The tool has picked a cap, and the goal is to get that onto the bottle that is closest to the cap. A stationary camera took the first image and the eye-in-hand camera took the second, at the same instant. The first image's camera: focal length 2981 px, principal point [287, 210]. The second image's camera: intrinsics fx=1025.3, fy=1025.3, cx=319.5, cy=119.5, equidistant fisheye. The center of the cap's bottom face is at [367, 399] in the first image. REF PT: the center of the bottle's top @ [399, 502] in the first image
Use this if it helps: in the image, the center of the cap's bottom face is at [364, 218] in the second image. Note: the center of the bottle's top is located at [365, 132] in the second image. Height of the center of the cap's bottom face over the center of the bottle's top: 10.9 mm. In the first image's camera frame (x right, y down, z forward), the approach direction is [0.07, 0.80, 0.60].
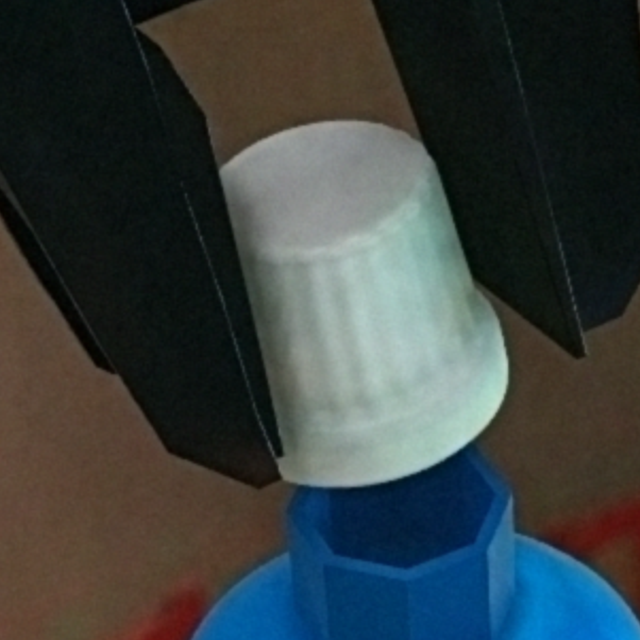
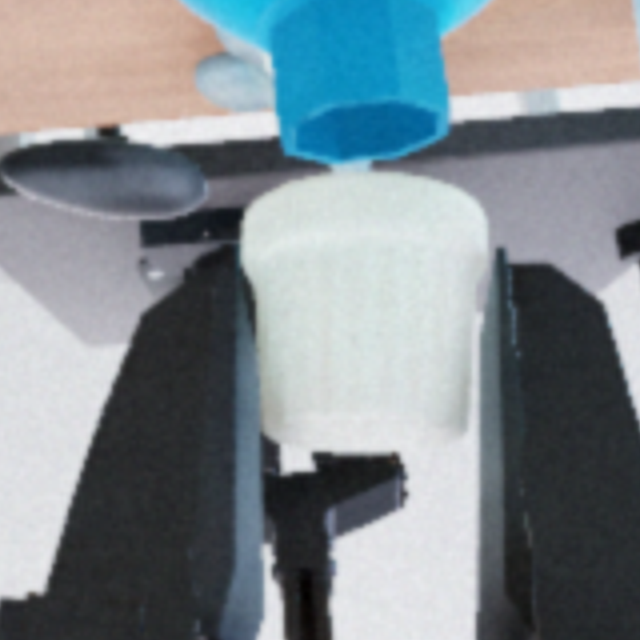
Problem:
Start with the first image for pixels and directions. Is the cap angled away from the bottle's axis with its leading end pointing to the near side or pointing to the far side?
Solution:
near side

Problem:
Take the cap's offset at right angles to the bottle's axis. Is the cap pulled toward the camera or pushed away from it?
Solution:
pushed

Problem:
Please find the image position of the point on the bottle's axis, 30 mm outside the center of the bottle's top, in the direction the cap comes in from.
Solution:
[383, 242]

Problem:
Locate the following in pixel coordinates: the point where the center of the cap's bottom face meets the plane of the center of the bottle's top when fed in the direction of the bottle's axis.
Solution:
[373, 489]

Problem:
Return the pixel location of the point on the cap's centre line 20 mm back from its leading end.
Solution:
[323, 218]

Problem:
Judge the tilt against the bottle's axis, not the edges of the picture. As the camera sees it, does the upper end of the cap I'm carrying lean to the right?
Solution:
No

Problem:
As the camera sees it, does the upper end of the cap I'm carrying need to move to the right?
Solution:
Yes

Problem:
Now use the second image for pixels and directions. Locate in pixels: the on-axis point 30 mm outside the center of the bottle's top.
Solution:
[397, 397]

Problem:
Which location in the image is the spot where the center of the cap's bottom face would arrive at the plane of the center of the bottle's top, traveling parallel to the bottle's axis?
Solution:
[353, 125]

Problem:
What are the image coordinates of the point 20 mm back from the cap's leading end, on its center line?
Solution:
[365, 402]

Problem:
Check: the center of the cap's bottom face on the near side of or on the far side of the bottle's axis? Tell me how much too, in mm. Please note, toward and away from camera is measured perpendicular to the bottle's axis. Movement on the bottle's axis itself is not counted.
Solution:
near side, 2.8 mm

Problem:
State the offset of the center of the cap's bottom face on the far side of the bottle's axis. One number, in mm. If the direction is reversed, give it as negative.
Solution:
-2.8
